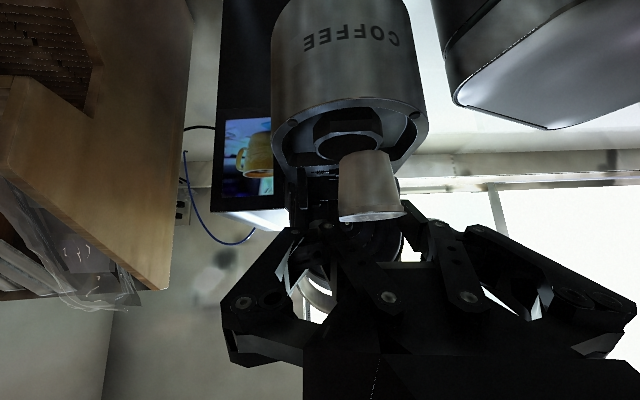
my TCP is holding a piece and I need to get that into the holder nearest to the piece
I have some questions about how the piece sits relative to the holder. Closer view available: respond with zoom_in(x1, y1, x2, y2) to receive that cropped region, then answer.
zoom_in(280, 110, 430, 260)
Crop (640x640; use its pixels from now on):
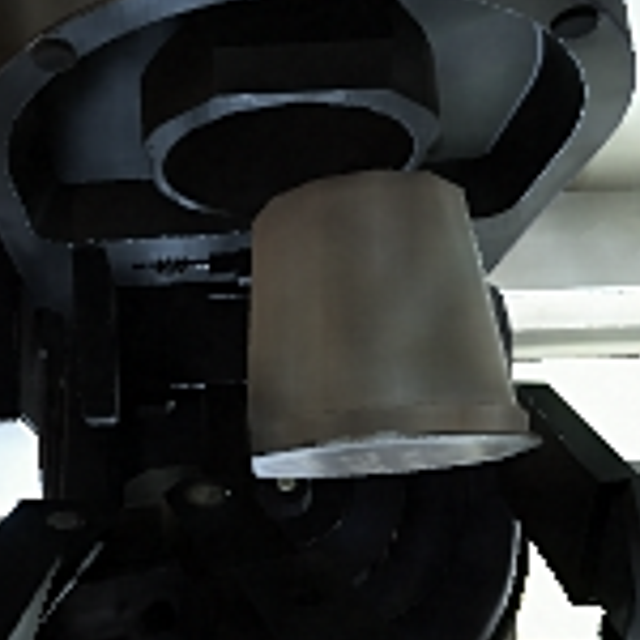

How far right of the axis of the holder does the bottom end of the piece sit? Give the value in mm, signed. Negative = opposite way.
12

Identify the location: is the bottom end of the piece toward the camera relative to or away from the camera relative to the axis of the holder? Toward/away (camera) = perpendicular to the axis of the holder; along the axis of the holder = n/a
Toward

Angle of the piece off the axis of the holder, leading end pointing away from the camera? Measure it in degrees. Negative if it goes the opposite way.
-2

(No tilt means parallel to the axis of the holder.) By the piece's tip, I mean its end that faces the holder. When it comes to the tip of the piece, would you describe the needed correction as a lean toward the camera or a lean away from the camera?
Away
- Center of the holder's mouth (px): (286, 162)
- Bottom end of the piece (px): (357, 210)
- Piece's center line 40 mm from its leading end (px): (380, 434)
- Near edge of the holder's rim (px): (275, 100)
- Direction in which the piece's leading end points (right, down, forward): [-0.06, -0.98, 0.20]

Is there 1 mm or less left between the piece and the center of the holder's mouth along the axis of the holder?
No
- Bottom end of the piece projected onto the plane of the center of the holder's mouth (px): (349, 145)
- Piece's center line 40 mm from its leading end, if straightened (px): (381, 433)
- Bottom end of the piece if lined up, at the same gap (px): (292, 226)
